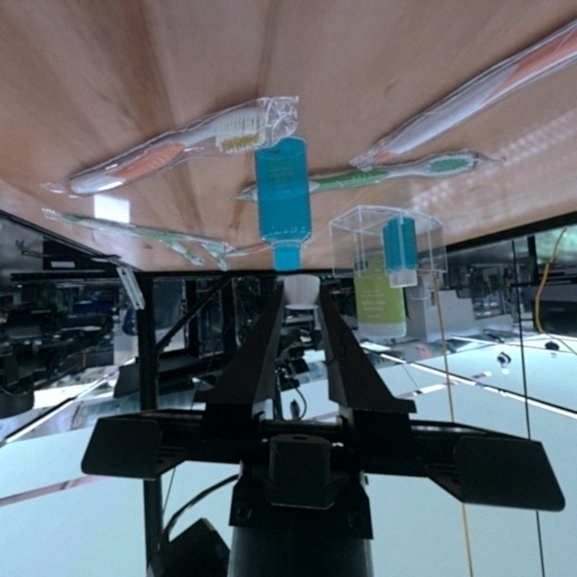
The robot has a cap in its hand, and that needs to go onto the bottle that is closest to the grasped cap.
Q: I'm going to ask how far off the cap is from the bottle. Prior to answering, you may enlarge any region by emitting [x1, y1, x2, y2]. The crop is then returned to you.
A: [250, 240, 350, 340]
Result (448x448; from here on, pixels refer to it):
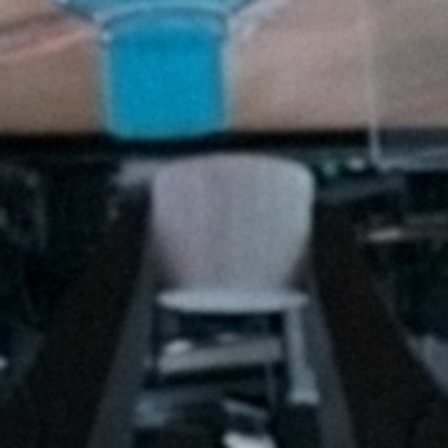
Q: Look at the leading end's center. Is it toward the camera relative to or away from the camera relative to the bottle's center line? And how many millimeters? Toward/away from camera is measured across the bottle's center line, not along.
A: Hard to tell from this view: probably between 11.0 mm toward and 0.0 mm. A closer look or another angle would help.
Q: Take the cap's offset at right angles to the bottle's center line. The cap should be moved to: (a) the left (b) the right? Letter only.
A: a
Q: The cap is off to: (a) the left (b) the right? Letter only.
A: b
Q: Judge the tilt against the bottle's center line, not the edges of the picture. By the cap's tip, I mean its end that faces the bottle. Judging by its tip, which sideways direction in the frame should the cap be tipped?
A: Left
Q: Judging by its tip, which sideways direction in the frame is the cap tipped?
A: Right
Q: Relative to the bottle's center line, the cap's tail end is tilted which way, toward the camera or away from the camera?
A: toward
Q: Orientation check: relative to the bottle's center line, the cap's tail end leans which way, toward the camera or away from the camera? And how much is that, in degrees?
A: toward, 9°
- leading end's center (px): (231, 178)
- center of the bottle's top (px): (169, 127)
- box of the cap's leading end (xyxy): [154, 155, 310, 196]
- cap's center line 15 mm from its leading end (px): (232, 278)
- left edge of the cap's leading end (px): (153, 178)
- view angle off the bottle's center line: 81°
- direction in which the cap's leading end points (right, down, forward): [0.01, -0.98, 0.22]
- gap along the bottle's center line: 8.5 mm
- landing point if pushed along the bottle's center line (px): (228, 120)
